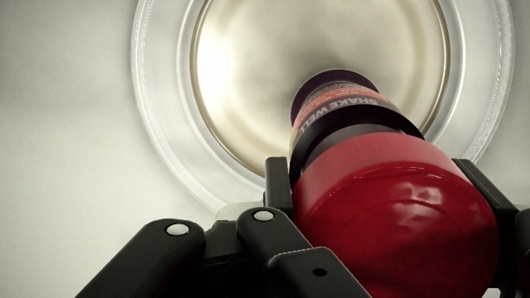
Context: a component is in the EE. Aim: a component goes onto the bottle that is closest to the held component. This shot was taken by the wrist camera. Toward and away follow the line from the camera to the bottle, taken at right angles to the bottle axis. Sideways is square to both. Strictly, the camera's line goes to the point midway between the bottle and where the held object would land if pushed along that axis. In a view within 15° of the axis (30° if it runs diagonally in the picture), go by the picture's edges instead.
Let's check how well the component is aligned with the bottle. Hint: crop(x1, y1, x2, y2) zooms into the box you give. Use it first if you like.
crop(230, 18, 510, 298)
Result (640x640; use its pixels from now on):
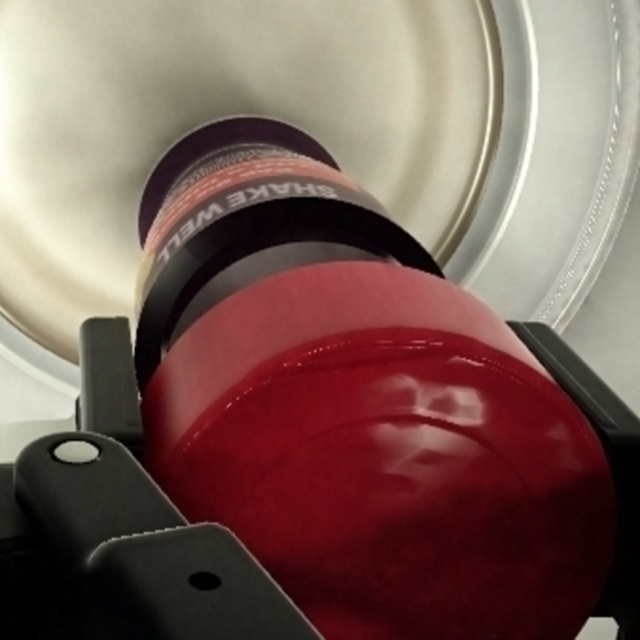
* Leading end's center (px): [337, 457]
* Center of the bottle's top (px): [307, 381]
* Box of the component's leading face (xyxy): [129, 259, 546, 633]
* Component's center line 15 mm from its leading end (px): [366, 522]
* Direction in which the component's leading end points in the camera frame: [-0.01, -0.35, 0.94]
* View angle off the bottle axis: 21.3 degrees

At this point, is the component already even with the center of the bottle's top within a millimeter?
No
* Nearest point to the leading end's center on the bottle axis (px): [345, 479]
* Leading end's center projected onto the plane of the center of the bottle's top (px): [300, 363]

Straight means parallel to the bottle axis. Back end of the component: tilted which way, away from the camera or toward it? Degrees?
Away from the camera, 5.1°

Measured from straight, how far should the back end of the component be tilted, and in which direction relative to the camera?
5.1°, toward the camera

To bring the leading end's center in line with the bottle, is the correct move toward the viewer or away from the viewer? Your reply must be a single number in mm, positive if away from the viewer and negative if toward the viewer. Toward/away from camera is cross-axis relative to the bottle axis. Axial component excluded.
3.0

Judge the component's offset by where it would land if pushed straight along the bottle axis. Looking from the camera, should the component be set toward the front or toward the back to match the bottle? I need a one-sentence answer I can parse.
It should be set toward the back.
